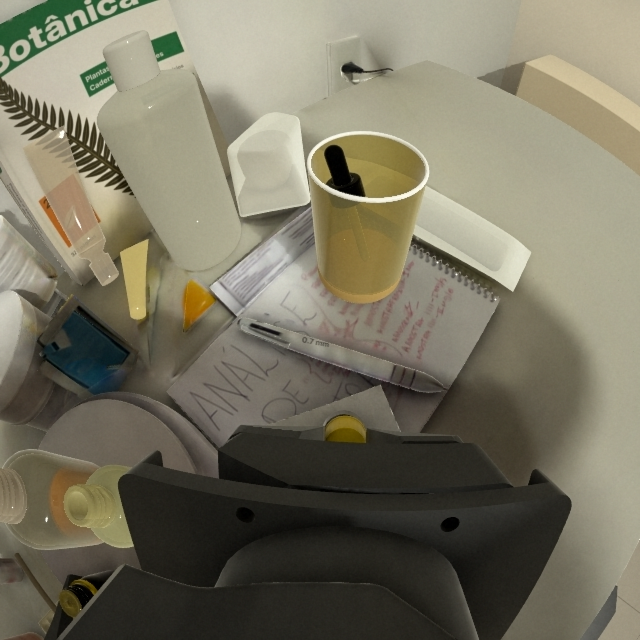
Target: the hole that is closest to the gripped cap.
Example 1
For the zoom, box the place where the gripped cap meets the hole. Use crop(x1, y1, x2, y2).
crop(290, 380, 390, 480)
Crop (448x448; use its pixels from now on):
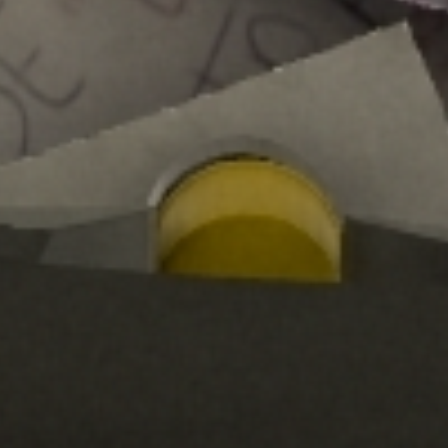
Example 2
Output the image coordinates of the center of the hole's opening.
(240, 228)
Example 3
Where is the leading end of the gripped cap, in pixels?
(246, 250)
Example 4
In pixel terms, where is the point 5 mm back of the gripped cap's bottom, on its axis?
(246, 263)
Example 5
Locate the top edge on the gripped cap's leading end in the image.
(244, 159)
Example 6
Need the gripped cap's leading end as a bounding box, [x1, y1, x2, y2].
[150, 159, 341, 338]
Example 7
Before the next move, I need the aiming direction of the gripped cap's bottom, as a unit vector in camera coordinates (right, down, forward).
[0.07, 0.05, 1.00]
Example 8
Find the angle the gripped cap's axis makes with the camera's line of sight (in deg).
17°
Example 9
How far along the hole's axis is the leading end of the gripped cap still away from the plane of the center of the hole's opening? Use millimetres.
Can't tell exactly from nearly end-on: probably 4 to 23 mm. A look from the side would settle it.
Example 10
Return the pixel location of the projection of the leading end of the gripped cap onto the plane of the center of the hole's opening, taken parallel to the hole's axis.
(244, 258)
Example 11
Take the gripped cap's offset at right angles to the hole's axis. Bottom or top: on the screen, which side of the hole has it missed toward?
bottom
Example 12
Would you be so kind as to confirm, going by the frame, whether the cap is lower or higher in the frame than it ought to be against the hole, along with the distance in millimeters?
Lower, 3.6 mm
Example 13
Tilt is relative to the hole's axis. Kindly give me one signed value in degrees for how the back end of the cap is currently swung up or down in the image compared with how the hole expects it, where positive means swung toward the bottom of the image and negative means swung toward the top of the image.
+24°
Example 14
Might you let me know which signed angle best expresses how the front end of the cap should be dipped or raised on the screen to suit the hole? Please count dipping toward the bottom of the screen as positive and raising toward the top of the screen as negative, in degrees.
+24°
